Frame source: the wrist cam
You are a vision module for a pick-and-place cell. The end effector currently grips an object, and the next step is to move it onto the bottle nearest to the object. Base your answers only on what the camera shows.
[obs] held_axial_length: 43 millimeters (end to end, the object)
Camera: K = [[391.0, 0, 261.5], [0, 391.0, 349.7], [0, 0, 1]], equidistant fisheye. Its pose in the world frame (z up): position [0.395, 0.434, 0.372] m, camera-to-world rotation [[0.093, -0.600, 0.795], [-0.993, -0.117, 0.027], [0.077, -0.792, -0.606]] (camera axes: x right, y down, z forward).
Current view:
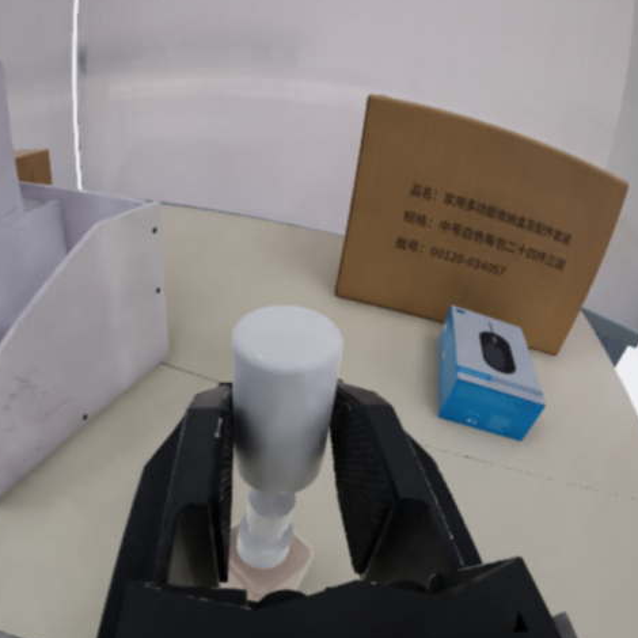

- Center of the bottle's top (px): [272, 496]
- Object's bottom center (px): [278, 459]
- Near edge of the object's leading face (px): [271, 495]
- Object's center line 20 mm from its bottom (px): [282, 408]
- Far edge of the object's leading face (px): [284, 428]
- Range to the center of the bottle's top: 12.1 cm
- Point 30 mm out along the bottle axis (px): [284, 433]
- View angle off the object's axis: 38°
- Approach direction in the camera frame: [-0.08, 0.79, 0.61]
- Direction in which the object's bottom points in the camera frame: [-0.02, 0.80, 0.59]
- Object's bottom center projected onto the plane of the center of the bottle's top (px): [272, 490]
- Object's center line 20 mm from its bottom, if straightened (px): [287, 409]
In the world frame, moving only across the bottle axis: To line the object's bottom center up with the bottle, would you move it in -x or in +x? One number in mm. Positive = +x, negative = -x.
-2.1
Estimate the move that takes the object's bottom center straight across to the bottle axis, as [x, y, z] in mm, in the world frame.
[-2.1, -0.1, 0.0]
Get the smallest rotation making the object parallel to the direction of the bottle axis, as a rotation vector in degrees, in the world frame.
[4, -1, 0]
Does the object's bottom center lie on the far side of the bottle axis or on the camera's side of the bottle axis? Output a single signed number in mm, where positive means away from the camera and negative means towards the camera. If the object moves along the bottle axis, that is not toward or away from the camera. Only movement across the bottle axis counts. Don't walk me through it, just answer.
2.1
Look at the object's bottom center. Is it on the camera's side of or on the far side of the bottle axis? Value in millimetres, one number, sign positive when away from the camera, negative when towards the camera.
2.1
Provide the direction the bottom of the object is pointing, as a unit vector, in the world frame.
[-0.01, -0.06, -1.00]
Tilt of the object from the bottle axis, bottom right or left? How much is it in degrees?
4° right
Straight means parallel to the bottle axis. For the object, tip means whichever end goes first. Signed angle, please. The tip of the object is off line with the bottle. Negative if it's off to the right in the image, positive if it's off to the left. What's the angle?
-4°
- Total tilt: 4°
